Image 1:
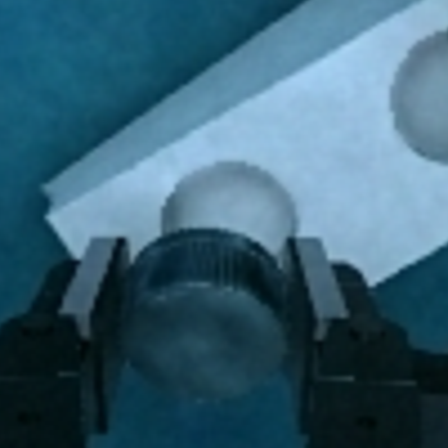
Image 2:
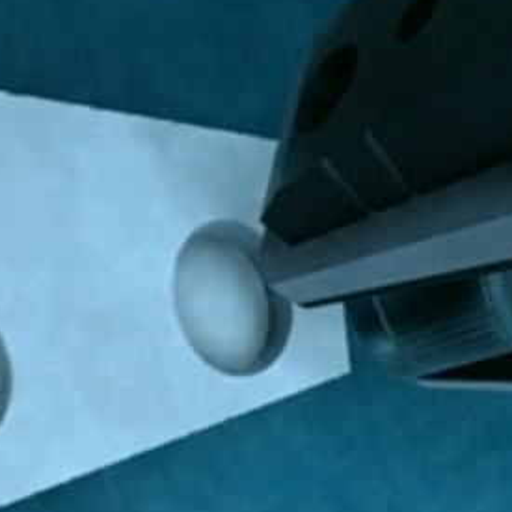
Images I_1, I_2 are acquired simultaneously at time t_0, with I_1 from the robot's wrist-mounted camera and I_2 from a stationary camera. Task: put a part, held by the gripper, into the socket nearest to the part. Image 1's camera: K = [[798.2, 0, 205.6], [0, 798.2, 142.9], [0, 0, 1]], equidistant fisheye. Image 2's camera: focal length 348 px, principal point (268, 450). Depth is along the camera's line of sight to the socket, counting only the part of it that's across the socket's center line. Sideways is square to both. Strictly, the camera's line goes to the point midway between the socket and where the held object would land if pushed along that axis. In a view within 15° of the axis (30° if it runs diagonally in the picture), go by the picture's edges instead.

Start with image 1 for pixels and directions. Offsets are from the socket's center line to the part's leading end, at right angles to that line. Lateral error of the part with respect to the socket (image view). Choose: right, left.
Left

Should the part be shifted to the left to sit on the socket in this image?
No

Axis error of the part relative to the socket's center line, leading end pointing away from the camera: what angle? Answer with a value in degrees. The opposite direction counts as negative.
-14

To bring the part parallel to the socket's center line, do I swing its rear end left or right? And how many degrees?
2° right

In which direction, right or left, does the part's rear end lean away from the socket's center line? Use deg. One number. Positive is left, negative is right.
2
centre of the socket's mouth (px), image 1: (229, 227)
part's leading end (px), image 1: (205, 291)
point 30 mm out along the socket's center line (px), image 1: (233, 282)
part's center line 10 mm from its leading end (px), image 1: (204, 326)
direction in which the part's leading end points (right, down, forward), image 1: [0.02, -0.49, 0.87]
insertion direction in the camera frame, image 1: [0.00, -0.26, 0.96]
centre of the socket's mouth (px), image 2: (240, 302)
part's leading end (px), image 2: (388, 282)
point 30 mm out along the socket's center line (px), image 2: (351, 271)
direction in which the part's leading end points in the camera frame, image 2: [-0.69, 0.09, 0.72]
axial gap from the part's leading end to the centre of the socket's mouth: 33 mm
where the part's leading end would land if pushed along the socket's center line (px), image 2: (259, 312)
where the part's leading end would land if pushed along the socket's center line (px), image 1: (205, 228)
